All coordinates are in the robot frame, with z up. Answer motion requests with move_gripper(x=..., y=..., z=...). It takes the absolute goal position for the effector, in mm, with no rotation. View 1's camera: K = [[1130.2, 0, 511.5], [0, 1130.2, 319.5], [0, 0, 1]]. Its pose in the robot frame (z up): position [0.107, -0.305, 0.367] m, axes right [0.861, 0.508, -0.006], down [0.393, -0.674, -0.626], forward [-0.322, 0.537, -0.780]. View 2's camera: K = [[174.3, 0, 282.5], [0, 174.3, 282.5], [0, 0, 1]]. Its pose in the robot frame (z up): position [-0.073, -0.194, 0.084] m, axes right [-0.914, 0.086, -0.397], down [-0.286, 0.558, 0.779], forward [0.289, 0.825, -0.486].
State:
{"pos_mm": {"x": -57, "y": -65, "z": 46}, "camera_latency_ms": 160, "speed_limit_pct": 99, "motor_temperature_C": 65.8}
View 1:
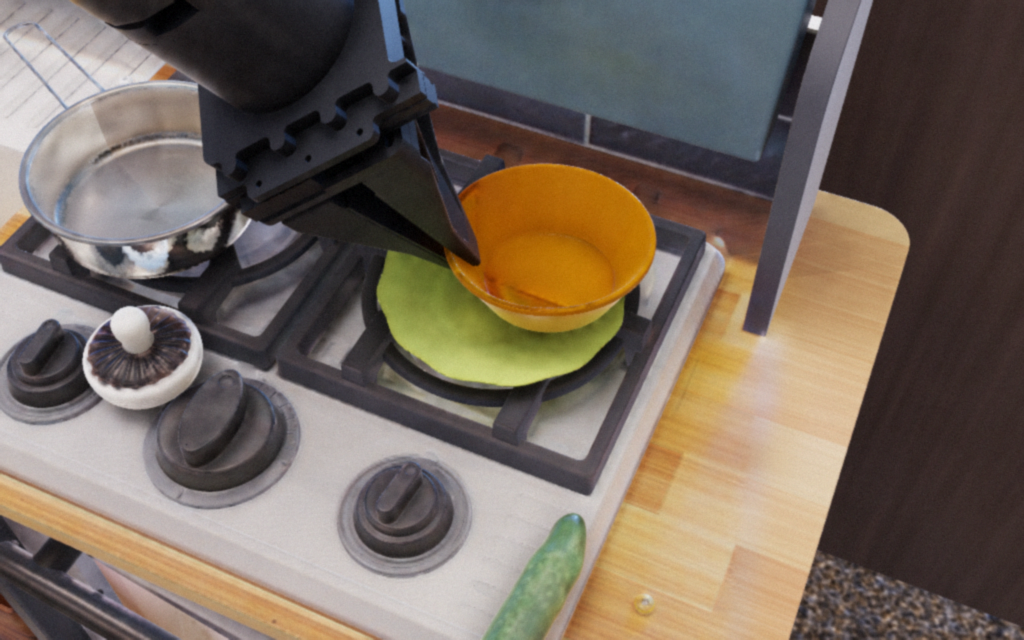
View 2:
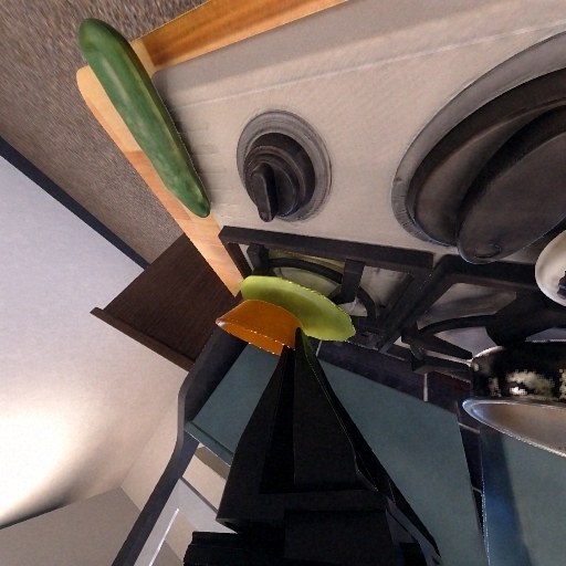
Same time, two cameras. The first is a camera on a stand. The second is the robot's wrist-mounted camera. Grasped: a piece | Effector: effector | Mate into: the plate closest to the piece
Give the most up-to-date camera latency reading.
160 ms
